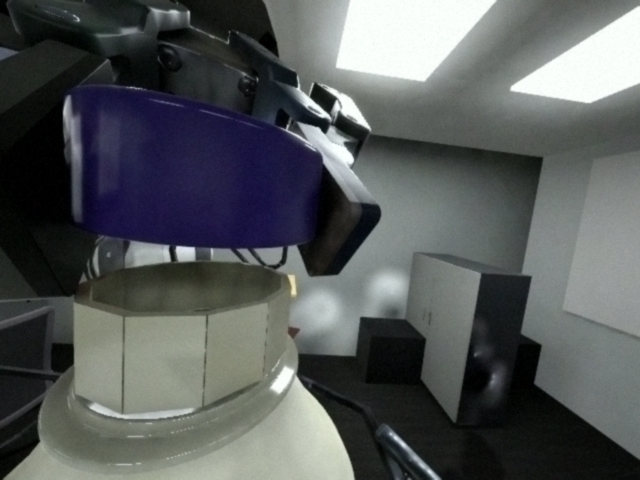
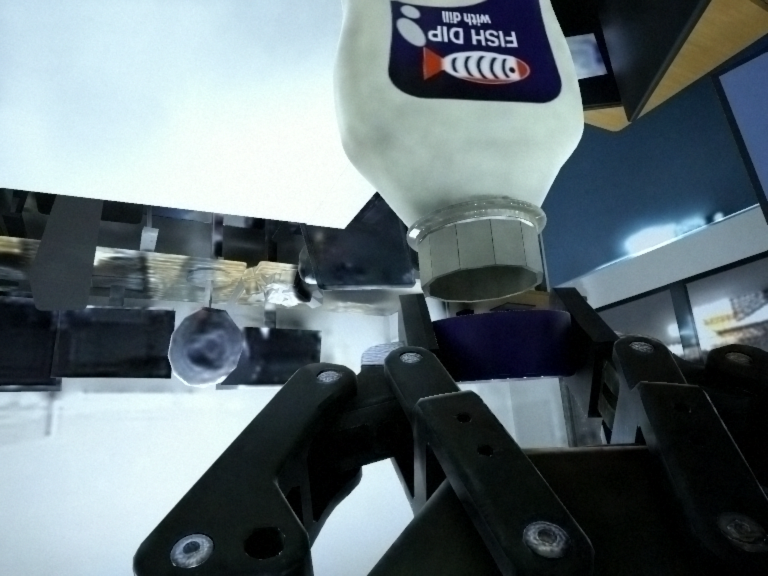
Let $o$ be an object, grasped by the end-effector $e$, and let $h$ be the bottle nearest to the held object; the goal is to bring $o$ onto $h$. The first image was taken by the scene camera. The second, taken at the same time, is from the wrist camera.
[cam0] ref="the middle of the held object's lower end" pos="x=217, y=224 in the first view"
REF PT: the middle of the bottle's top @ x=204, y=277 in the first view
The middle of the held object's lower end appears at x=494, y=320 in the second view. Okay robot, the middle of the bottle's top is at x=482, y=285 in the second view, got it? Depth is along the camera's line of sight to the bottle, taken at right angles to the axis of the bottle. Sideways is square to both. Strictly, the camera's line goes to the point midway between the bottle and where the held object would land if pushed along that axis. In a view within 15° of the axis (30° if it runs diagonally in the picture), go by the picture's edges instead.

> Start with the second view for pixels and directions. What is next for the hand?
Tilt the object's back end 6° towards the camera, pivoting on its leading end. Move the object 2.2 mm left. Then push it straight on.
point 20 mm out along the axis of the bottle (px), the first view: x=209, y=176
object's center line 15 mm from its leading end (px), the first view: x=221, y=147
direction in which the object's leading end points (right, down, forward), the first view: [-0.14, 0.97, 0.19]
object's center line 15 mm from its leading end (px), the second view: x=498, y=373
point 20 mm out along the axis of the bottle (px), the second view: x=490, y=353
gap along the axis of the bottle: 10.8 mm
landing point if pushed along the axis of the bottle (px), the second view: x=489, y=283
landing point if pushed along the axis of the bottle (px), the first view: x=214, y=275
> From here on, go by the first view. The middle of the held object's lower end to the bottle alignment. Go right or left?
left
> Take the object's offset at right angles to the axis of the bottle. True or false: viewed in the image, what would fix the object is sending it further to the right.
False
